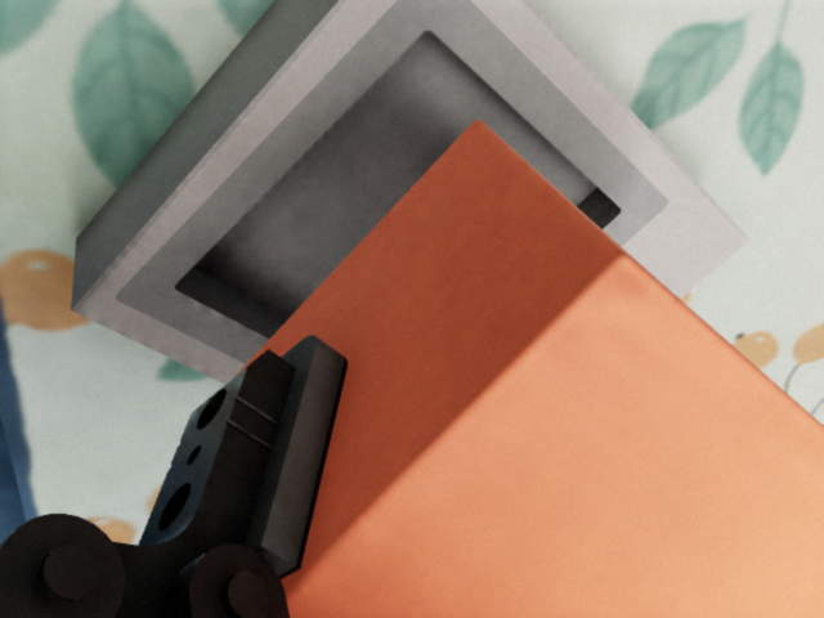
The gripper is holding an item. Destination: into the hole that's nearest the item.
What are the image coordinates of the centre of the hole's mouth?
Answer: [408, 247]

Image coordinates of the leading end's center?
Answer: [464, 362]

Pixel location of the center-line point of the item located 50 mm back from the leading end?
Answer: [544, 526]

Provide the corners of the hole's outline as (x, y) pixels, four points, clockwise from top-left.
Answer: [419, 19], [623, 210], [401, 411], [173, 288]

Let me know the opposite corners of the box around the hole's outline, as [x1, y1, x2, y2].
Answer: [173, 19, 623, 411]

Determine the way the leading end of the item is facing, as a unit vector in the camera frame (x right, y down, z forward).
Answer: [-0.17, -0.41, 0.90]

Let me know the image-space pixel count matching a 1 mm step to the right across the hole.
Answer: 4.5

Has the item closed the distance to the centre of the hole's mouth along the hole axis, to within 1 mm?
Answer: no

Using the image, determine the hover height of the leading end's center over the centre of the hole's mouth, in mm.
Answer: 35.7 mm

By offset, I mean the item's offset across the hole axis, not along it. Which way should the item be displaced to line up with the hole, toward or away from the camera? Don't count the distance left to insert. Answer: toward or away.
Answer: toward

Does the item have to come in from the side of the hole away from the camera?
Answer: Yes

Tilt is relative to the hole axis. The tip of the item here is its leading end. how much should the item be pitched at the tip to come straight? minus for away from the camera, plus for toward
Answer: +15°

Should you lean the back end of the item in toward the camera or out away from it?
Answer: away

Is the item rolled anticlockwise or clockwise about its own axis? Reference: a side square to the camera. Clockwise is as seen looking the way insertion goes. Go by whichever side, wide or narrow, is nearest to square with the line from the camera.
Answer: anticlockwise

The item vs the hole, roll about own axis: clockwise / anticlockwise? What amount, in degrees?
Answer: 0°

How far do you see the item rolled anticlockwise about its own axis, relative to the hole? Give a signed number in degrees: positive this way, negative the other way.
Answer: 0
